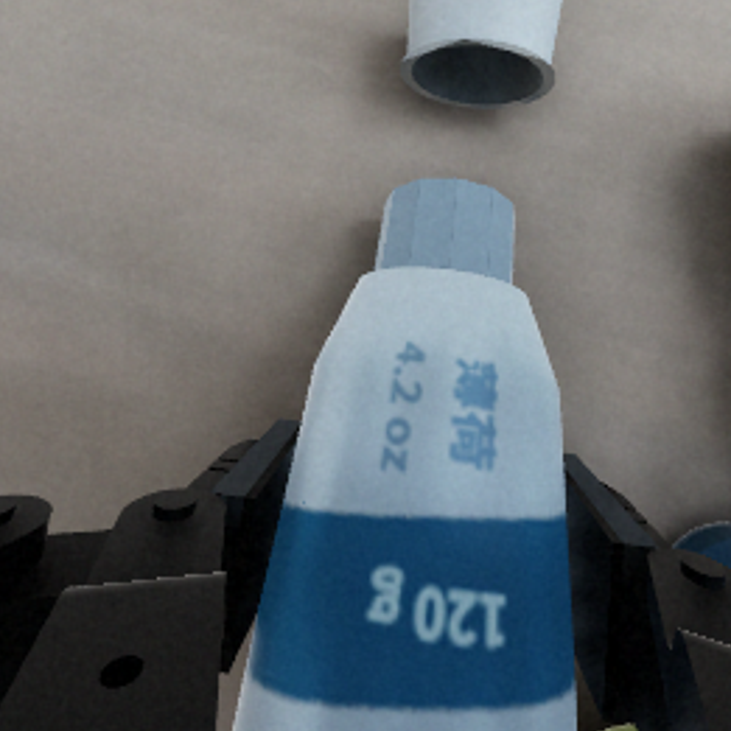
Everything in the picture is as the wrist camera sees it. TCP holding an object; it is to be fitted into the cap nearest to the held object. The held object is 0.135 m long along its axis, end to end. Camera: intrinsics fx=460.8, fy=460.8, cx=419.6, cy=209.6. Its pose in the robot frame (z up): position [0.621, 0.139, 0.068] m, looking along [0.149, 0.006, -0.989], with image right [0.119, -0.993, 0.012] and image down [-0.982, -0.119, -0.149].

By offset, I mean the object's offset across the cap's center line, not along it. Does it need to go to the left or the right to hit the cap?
right
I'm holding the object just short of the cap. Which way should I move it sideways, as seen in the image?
Right.
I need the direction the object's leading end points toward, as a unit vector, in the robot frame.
[0.95, 0.00, -0.32]
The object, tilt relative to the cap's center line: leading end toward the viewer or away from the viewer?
away
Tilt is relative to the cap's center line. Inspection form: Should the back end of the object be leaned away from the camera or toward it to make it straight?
The back end should be leaned 19° away from the camera.
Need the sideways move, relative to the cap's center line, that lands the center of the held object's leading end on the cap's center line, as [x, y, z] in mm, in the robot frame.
[0.0, -2.8, 2.3]
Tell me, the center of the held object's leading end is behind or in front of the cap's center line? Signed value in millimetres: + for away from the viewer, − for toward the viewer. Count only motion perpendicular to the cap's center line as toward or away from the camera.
2.1
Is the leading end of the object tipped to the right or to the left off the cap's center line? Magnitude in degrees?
1° left
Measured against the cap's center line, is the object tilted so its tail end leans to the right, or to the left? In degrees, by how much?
1° right
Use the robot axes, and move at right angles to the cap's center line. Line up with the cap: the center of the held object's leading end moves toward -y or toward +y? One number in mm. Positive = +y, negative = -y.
-2.8
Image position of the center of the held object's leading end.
(449,210)
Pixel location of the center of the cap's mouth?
(475,79)
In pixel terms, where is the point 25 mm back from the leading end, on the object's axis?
(440,307)
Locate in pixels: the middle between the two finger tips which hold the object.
(421,492)
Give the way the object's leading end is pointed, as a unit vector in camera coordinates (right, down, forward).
[0.11, -0.88, 0.46]
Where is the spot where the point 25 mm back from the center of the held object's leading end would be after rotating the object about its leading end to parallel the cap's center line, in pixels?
(438,310)
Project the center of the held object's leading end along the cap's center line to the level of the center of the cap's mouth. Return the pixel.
(464,81)
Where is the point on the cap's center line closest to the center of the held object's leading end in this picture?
(461,210)
